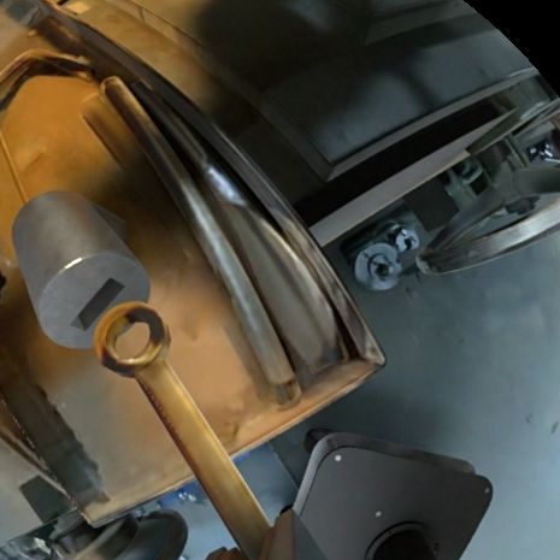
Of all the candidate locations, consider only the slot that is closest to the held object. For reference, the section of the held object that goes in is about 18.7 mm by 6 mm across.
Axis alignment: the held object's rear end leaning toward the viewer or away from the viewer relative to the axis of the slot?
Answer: away
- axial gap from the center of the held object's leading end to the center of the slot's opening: 12.7 mm
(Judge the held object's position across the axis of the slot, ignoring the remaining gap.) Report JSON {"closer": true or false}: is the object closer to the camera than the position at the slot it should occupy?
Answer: {"closer": true}
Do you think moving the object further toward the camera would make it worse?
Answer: Yes
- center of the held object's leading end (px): (114, 314)
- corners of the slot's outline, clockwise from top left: (110, 277), (125, 286), (85, 331), (69, 324)
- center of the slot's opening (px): (97, 305)
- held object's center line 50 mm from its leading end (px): (220, 479)
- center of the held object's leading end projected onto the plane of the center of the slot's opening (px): (99, 287)
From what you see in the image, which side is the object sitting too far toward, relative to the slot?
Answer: The right
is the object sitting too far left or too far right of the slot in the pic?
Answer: too far right
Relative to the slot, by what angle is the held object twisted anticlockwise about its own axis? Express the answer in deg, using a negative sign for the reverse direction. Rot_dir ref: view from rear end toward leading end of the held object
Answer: -14
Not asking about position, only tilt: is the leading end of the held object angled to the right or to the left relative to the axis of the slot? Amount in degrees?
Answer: left, 2°
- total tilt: 11°
